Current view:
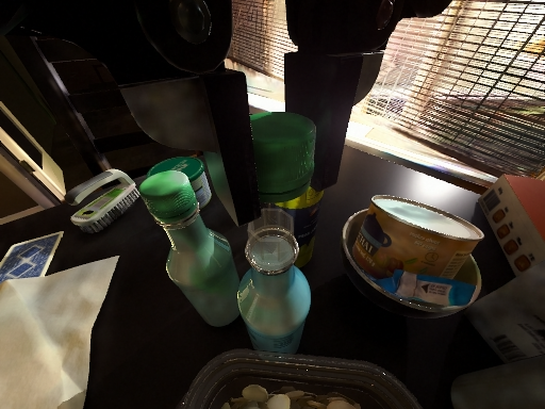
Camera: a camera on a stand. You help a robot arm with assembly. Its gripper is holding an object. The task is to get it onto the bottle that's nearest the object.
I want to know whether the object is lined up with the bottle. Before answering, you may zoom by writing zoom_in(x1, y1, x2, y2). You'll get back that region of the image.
zoom_in(180, 40, 390, 250)
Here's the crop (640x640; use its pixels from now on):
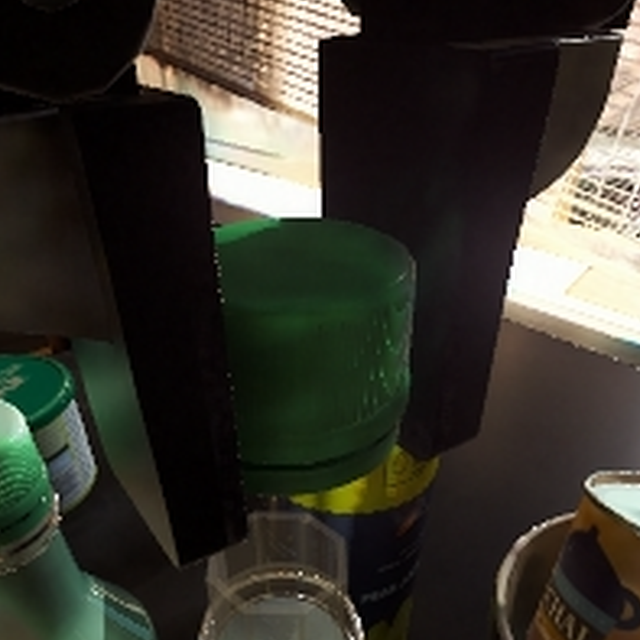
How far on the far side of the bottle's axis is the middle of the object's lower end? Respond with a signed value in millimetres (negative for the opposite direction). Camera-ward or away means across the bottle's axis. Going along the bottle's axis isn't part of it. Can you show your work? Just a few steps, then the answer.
Lower end at (288, 425), bottle at (277, 558)
Gap along the axis ≈ 23.3 mm
Pushed straight on, it lands at (291, 563)
Its miss has a component of 5.2 px nearer to the camera
Scale that way ≈ 5.28 px/mm
Offset = 5.2 / 5.28 = 1.0 mm
=> -1.0
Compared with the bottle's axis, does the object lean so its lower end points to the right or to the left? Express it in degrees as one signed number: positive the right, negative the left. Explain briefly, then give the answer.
Lower end at (288, 425)
10 mm back along its center line: (284, 345)
If it were straight, that would be at (285, 344)
The difference has a component of 1.5 px to the left
At about 9.75 px/mm, that's 1.5 / 9.75 = 0.2 mm
Its rear end leans asin(0.2 / 10) = 1° that way, so its lower end points to the right
=> 1
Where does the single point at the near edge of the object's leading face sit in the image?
(292, 498)
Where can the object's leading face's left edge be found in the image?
(179, 431)
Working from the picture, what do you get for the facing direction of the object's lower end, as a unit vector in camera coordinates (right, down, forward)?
[0.04, 0.74, 0.67]
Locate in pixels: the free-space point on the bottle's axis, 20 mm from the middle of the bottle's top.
(271, 444)
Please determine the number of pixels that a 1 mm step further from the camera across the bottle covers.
5.2
